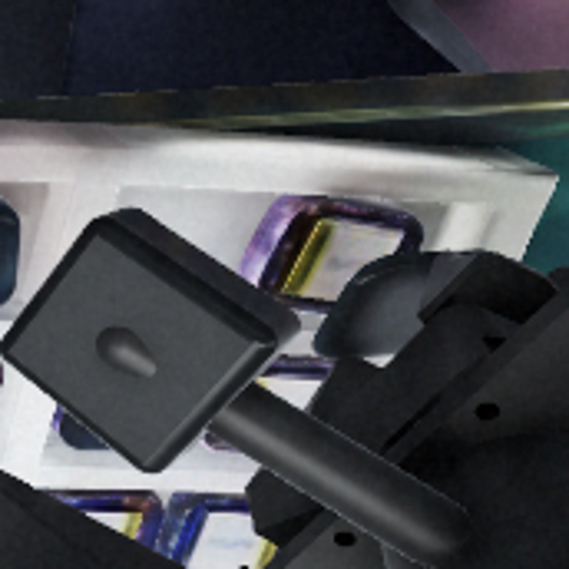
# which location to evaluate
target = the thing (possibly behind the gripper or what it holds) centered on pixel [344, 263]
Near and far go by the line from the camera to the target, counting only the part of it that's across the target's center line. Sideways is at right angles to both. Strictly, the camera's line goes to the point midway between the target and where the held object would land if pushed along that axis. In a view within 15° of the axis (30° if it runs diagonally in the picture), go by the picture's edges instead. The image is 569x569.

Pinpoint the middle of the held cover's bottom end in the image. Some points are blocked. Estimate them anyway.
[401, 304]

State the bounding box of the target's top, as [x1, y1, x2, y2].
[280, 218, 409, 307]

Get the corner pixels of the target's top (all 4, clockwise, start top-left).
[320, 218], [409, 231], [366, 307], [280, 294]

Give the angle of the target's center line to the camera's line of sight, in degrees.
46°

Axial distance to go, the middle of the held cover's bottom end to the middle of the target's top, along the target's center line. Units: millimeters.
26.8 mm

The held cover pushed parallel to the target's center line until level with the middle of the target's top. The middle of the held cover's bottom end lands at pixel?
[335, 259]

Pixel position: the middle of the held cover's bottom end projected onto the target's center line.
[410, 308]

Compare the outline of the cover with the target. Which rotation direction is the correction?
Clockwise

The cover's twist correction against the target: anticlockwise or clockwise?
The twist correction is clockwise.

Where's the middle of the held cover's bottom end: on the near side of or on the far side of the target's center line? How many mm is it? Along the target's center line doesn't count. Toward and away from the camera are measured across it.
Near side, 3.3 mm

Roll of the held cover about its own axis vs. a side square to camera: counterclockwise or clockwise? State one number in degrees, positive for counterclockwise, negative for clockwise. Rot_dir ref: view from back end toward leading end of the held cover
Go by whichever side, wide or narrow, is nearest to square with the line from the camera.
33

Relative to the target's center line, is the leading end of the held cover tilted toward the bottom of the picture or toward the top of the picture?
Up

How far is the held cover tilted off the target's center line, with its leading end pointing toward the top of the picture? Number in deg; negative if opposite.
5

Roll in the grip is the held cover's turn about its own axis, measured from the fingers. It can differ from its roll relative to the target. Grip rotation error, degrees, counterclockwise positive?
+16°

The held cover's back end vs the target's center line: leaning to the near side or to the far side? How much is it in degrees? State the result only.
Far side, 11°

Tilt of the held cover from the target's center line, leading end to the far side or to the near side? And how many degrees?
Near side, 11°

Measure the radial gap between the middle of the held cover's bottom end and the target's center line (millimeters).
3.4 mm
